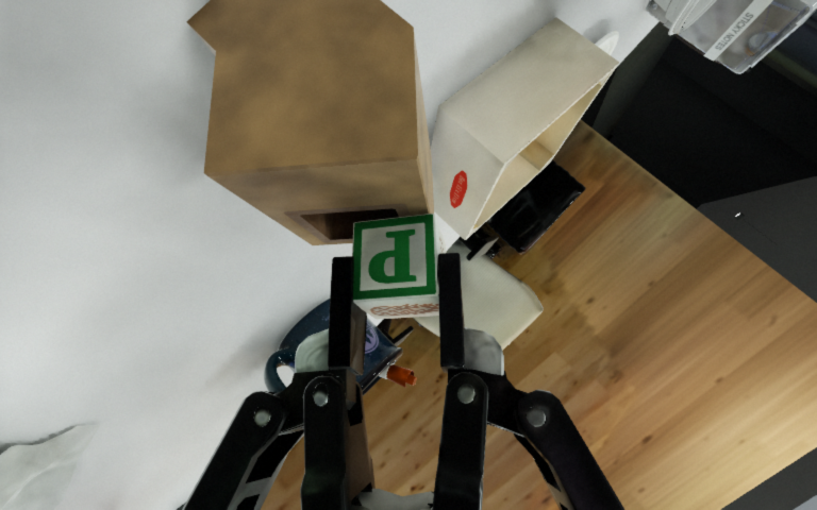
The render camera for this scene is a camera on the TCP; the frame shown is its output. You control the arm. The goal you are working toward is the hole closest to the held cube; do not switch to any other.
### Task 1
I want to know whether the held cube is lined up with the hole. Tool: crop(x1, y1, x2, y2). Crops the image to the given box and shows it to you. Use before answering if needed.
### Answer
crop(170, 100, 540, 470)
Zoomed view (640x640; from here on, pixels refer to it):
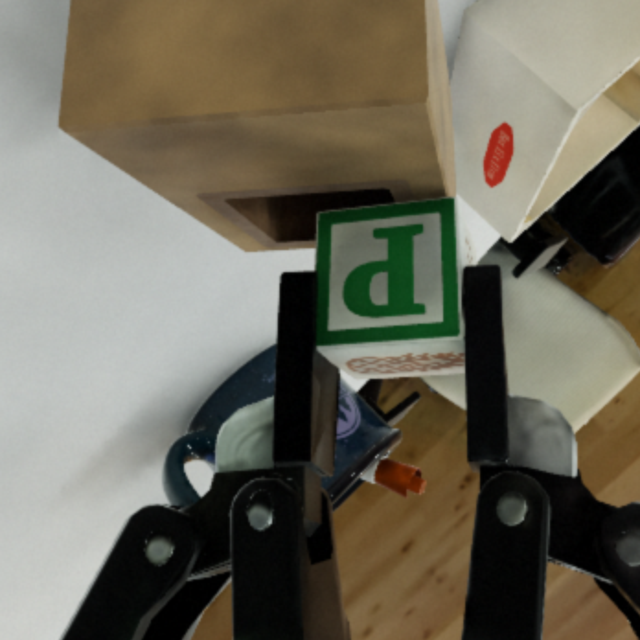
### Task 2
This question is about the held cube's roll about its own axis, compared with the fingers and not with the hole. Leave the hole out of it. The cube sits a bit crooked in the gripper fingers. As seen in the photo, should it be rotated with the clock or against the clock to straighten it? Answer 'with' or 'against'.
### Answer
with
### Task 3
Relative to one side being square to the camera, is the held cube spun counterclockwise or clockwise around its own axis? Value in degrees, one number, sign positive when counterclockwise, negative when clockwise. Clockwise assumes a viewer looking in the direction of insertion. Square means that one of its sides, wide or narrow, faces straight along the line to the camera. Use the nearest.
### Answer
13.4
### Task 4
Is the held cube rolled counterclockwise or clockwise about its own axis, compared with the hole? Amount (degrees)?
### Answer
5.6° counterclockwise
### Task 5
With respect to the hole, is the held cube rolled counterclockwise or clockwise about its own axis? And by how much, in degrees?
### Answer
5.6° counterclockwise
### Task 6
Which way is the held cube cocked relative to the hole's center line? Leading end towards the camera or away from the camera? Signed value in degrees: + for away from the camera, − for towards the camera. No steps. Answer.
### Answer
8.4
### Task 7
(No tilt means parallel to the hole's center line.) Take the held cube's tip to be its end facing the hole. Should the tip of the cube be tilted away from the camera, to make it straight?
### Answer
No
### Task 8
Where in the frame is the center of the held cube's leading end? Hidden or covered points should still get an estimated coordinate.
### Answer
(401, 231)
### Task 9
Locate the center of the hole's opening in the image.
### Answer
(325, 218)
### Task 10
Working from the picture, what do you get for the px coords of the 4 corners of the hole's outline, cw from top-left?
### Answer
(222, 199), (388, 188), (410, 234), (276, 242)
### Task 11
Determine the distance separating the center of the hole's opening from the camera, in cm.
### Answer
14.6 cm
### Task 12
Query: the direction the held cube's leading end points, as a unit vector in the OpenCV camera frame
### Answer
[-0.01, -0.93, 0.37]
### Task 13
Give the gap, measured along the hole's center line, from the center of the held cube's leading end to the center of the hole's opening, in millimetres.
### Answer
2.7
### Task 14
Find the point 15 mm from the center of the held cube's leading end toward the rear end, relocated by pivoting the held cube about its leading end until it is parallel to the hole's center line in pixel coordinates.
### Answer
(403, 298)
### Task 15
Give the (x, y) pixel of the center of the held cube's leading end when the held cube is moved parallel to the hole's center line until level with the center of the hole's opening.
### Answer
(401, 219)
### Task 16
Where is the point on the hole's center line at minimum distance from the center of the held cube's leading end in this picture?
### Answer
(325, 230)
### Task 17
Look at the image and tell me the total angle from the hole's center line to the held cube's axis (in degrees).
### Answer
8.5
